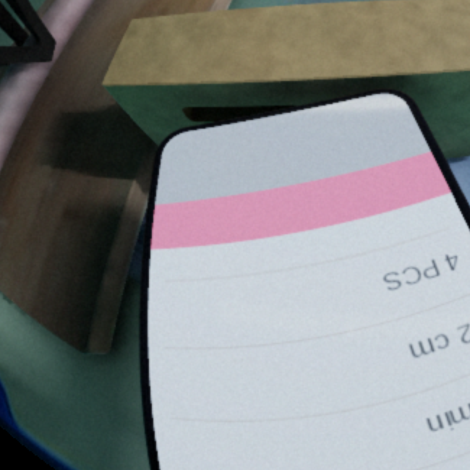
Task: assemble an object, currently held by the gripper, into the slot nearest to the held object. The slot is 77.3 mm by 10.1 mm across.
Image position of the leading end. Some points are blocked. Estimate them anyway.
(282, 116)
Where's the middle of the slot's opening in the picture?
(287, 113)
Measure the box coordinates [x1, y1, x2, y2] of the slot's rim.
[182, 100, 401, 121]
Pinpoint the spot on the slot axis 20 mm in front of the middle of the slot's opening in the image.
(283, 167)
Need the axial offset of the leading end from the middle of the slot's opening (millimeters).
10 mm
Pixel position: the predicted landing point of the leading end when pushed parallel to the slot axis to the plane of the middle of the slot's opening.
(284, 89)
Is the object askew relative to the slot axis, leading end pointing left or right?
Left
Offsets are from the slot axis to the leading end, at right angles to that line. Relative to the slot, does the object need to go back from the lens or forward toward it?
Back from the lens, 14 mm.
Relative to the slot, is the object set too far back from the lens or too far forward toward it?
Too far forward toward the lens, 14 mm.
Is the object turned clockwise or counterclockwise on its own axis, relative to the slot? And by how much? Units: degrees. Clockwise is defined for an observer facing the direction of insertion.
0°
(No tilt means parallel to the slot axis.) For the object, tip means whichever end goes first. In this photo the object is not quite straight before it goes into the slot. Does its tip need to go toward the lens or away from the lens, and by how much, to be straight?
Toward the lens, 14°
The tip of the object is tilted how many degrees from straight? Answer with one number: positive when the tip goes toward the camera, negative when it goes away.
-14°
